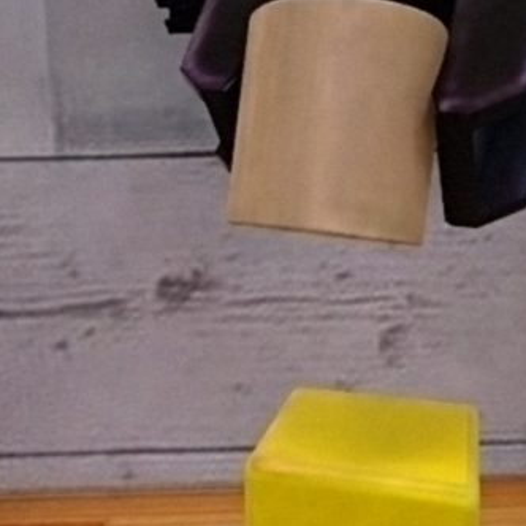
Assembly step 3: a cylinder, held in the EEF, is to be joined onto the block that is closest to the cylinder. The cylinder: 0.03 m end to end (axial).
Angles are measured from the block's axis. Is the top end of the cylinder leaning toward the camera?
No

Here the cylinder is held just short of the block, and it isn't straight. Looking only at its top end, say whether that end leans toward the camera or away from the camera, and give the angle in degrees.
Away from the camera, 11°

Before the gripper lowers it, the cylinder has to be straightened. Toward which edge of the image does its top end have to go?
Left

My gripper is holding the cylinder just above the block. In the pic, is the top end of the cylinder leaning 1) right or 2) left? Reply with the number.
1

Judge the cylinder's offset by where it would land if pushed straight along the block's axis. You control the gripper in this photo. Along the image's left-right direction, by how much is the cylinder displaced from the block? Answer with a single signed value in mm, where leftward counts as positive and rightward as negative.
+6.9 mm

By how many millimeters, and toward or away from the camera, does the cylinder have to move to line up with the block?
2.1 mm toward the camera.

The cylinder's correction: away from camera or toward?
Toward the camera.
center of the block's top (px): (370, 429)
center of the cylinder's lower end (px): (322, 234)
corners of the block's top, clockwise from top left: (293, 383), (478, 401), (480, 495), (241, 461)
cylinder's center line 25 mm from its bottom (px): (343, 62)
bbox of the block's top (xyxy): [241, 383, 480, 495]
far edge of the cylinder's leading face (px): (323, 235)
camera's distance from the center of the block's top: 10.7 cm
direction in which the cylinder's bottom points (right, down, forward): [-0.12, 0.99, -0.01]
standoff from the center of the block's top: 2.84 cm
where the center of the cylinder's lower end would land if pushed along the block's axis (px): (323, 421)
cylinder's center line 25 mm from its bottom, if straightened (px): (321, 56)
